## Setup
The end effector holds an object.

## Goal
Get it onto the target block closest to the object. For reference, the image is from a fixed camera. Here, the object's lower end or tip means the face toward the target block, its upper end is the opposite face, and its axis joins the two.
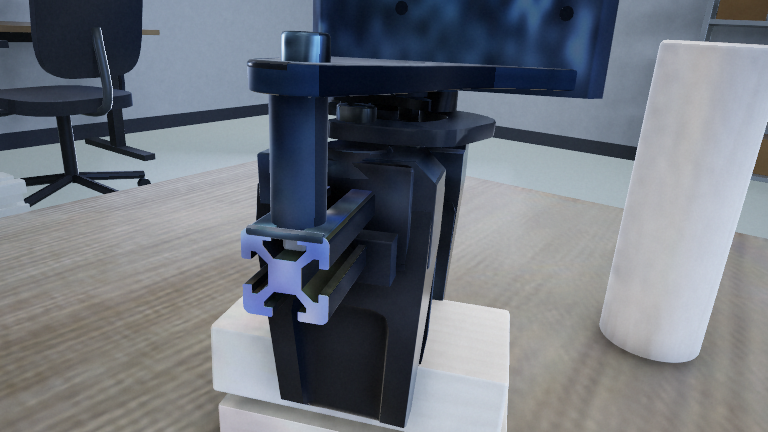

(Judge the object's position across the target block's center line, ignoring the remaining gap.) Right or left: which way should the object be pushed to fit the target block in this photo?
It should be pushed to the right.

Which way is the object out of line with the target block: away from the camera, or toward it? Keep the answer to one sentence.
It is out of line away from the camera.

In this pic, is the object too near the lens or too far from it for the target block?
Too far
